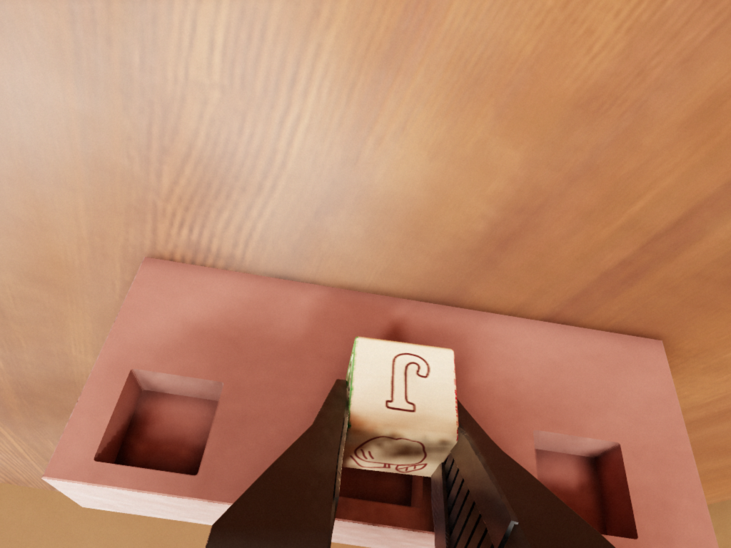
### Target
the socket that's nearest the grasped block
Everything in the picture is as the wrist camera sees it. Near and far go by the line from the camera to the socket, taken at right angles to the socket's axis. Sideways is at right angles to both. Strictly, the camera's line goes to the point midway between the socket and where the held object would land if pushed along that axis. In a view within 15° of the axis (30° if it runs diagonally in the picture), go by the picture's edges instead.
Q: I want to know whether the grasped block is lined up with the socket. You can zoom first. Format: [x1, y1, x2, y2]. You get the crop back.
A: [270, 288, 530, 548]
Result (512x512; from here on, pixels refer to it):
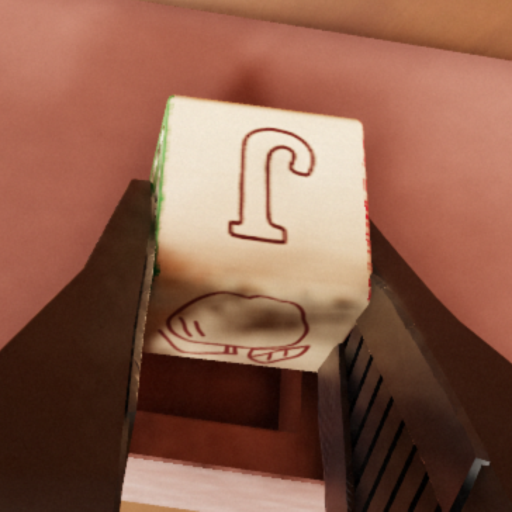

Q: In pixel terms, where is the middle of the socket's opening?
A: (210, 321)

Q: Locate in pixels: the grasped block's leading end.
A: (230, 275)

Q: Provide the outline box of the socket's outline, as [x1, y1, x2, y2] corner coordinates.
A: [101, 219, 306, 434]

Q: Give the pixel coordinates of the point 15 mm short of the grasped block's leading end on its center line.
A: (247, 234)

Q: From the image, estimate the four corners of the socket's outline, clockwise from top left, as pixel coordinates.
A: (129, 219), (306, 246), (299, 434), (101, 405)

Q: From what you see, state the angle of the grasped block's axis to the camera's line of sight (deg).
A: 26

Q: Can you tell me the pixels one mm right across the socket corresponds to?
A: 6.2

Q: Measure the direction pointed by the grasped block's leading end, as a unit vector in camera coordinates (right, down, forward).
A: [-0.14, 0.64, 0.75]

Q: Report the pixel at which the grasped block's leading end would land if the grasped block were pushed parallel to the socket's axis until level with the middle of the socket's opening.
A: (226, 282)

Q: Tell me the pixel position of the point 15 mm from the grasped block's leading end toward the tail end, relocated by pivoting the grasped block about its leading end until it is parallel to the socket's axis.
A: (246, 241)

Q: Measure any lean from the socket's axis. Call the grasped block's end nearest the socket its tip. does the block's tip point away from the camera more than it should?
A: no

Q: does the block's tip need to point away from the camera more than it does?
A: yes

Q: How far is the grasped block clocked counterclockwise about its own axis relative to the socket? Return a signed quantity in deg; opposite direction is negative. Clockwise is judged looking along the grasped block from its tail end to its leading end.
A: 2

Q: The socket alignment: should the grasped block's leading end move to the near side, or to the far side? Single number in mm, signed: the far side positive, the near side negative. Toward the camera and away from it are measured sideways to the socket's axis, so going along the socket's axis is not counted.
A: -7

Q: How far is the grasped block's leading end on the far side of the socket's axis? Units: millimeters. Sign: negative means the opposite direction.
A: 7

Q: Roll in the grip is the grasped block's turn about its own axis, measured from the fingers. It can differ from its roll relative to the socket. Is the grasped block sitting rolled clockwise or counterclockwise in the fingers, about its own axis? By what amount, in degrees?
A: 1° counterclockwise

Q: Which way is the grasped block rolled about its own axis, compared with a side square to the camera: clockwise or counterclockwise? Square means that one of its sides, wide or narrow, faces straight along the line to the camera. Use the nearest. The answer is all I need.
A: Counterclockwise
